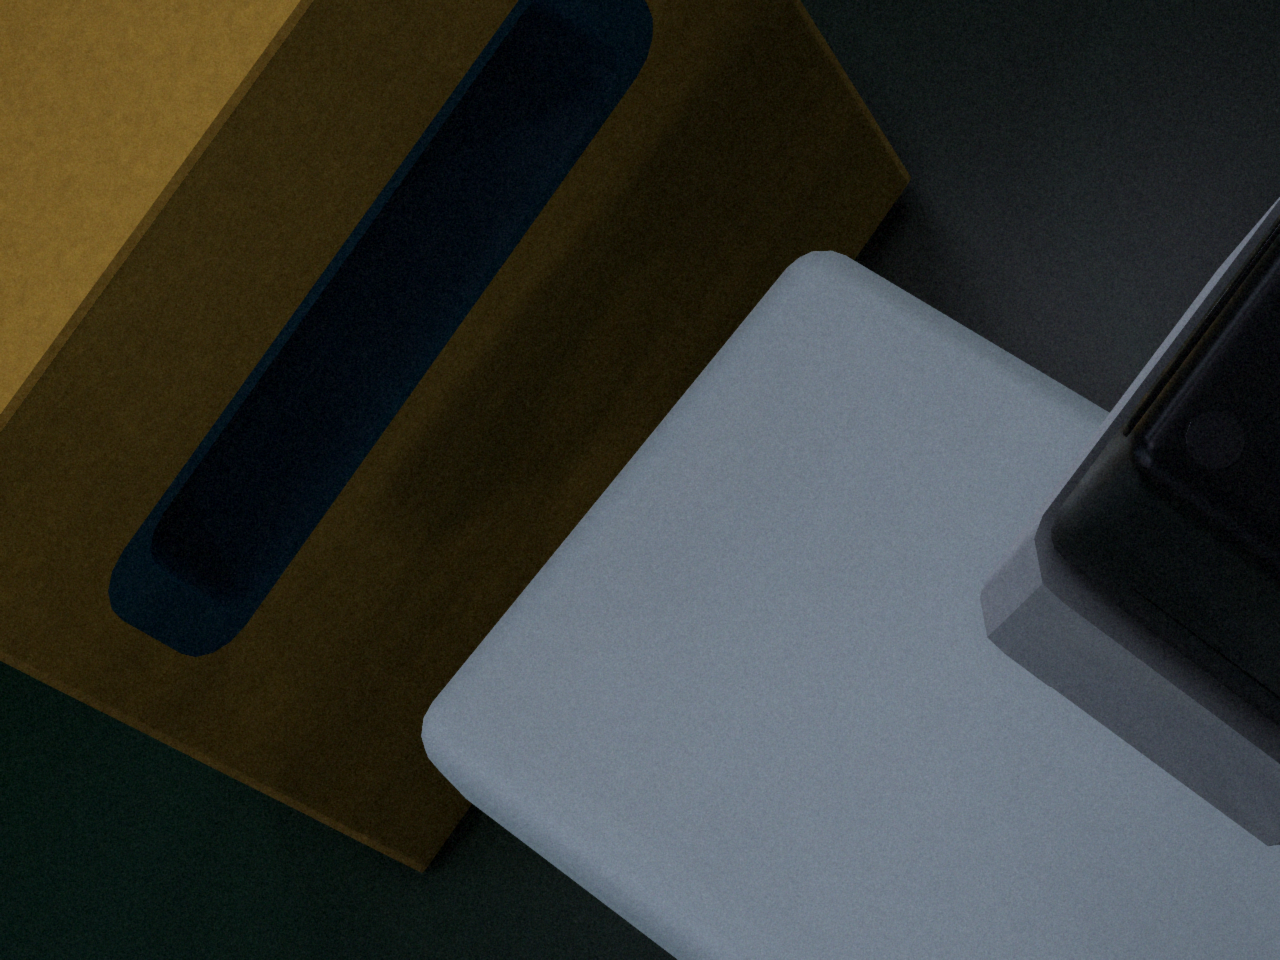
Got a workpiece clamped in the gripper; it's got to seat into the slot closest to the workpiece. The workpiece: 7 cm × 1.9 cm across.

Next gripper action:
Turn the workpiece 7° anticlockwise, as seen from its back end. Move the workpiece 4.4 mm toward the top of the picture and 14.6 mm nearer to the camera. Then slide it straight in.

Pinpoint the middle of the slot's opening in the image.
[391, 303]

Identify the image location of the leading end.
[625, 504]

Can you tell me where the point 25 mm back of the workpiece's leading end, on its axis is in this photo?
[803, 624]

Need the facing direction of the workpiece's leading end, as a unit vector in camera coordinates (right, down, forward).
[-0.74, -0.49, 0.46]

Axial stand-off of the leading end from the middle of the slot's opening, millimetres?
29.5 mm

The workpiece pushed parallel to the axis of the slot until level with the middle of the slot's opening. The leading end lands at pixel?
[428, 375]
